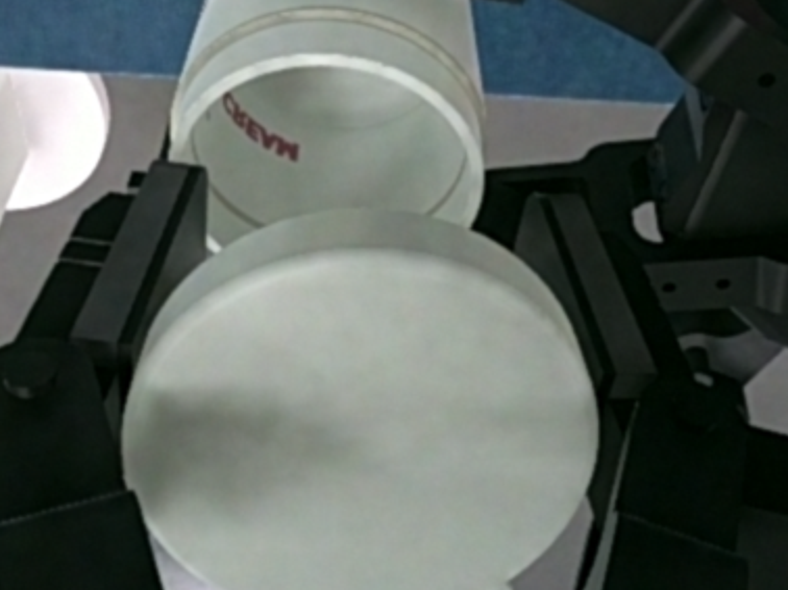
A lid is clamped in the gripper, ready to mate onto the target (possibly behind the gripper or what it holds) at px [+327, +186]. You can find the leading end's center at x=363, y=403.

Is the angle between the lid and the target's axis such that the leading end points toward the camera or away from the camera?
away
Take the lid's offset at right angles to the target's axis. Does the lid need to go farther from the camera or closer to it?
Closer to the camera, by 3 mm.
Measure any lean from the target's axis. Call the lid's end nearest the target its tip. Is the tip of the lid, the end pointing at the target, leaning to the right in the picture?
No
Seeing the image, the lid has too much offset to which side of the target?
The right
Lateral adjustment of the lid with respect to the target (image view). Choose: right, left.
Left
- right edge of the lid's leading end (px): x=579, y=408
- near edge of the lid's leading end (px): x=375, y=206
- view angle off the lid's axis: 38.0°
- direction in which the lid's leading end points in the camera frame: [-0.07, -0.46, 0.89]
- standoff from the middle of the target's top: 36 mm
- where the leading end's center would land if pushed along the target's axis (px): x=370, y=202
